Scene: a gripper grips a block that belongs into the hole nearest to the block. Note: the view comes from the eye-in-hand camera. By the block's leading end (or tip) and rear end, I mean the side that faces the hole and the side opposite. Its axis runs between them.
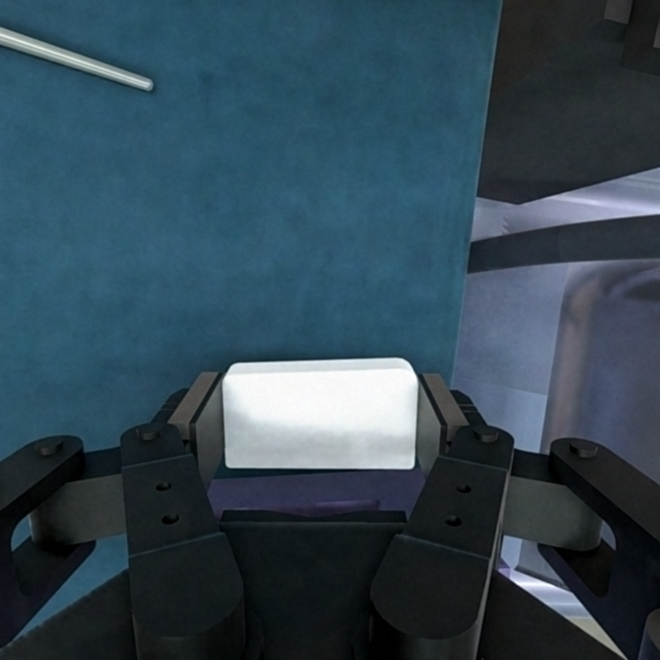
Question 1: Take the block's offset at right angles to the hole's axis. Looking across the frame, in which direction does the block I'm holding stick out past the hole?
To the right.

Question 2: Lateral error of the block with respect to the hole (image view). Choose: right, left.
Right

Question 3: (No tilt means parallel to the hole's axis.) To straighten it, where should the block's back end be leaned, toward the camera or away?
It should be leaned away from the camera.

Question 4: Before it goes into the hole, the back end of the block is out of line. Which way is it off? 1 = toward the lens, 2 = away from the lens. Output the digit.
1

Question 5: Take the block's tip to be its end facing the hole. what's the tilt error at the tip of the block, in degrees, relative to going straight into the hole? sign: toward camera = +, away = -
-8°

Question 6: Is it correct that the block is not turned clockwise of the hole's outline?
No

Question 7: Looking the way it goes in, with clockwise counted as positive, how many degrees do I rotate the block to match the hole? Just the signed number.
-7
